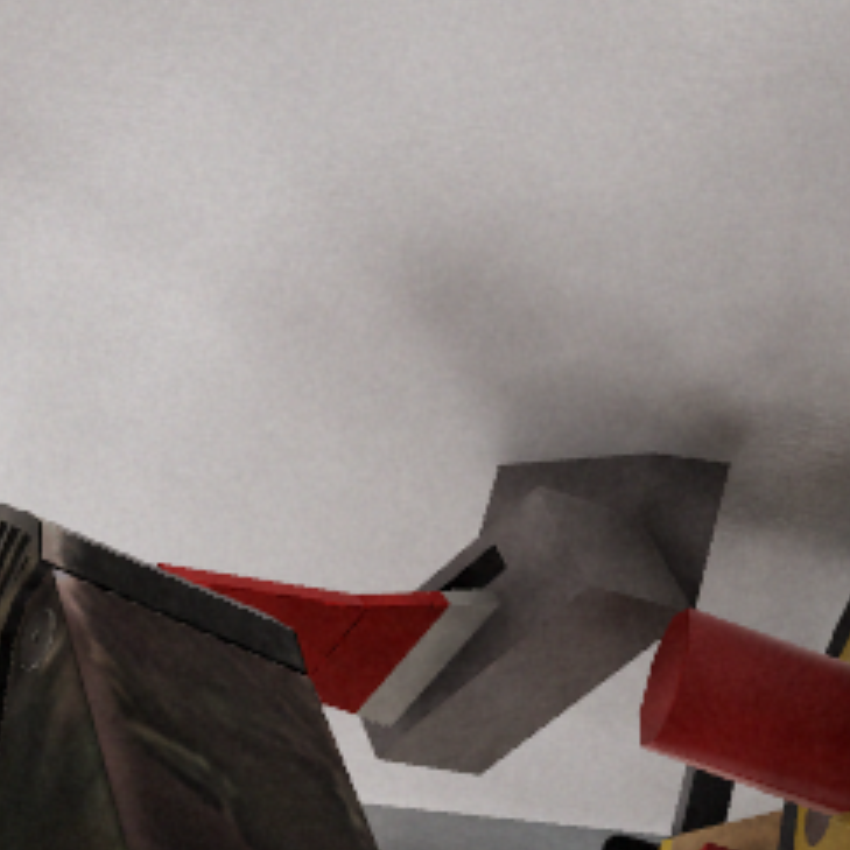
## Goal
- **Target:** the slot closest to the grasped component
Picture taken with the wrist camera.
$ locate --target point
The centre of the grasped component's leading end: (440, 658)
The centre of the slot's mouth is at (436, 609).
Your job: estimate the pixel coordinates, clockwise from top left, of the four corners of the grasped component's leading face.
(490, 588), (502, 602), (390, 727), (380, 713)

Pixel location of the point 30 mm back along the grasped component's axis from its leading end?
(324, 644)

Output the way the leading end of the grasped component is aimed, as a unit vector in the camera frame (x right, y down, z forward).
[0.69, 0.24, 0.68]

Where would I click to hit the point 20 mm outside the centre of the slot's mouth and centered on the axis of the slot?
(349, 589)

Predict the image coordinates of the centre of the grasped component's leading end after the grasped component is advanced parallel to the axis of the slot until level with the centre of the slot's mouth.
(444, 659)

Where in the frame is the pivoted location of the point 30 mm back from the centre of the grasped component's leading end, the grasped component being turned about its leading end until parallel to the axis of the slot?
(305, 630)

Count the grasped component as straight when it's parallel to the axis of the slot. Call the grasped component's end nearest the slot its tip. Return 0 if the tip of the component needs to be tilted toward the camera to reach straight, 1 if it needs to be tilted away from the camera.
0

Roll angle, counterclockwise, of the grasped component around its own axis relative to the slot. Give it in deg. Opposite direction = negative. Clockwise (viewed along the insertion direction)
11

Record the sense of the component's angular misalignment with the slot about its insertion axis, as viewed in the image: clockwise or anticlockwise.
anticlockwise

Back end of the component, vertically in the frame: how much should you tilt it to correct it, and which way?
3°, up

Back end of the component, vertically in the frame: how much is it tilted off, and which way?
3°, down

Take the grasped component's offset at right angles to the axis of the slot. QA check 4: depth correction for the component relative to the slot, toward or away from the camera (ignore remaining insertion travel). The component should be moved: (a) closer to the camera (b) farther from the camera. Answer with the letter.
b
